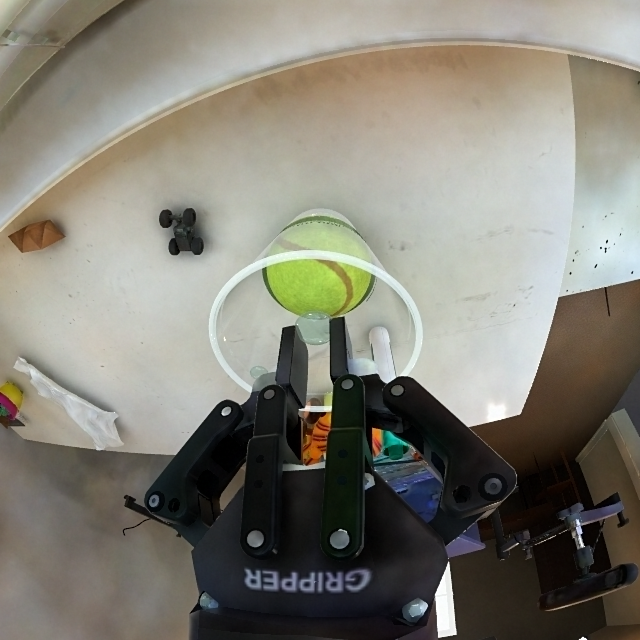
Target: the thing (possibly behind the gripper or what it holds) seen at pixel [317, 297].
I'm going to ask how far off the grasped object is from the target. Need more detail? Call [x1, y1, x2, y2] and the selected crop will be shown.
[270, 260, 370, 360]
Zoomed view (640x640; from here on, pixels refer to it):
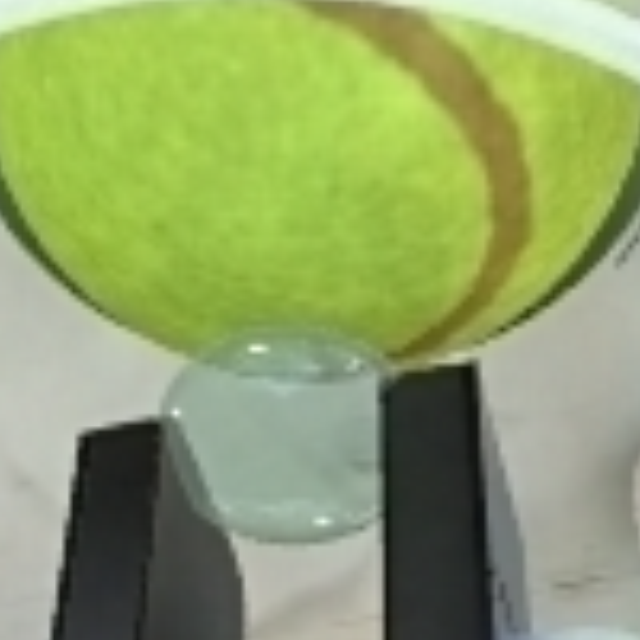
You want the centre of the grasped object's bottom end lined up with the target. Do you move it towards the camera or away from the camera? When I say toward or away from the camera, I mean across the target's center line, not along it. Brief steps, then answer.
Leading end at (291, 412), target at (303, 240)
Gap along the axis ≈ 17.8 mm
Pushed straight on, it lands at (299, 278)
Its miss has a component of 37.7 px away from the camera
Scale that way ≈ 9.65 px/mm
Offset = 37.7 / 9.65 = 3.9 mm
Answer: Towards
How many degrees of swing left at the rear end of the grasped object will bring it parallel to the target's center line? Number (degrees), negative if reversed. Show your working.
Leading end at (291, 412)
10 mm back along its center line: (288, 501)
If it were straight, that would be at (286, 499)
The difference has a component of 1.6 px right
At about 13.48 px/mm, that's 1.6 / 13.48 = 0.1 mm
Its rear end leans asin(0.1 / 10) = 1° that way, so its leading end points left
Answer: 1
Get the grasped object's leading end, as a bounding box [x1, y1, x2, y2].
[164, 312, 419, 504]
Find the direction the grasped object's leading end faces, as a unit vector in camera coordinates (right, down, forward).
[0.02, -0.65, 0.76]
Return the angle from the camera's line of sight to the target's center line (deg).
35 degrees
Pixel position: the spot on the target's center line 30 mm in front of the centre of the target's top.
(289, 480)
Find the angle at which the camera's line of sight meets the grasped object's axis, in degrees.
41 degrees
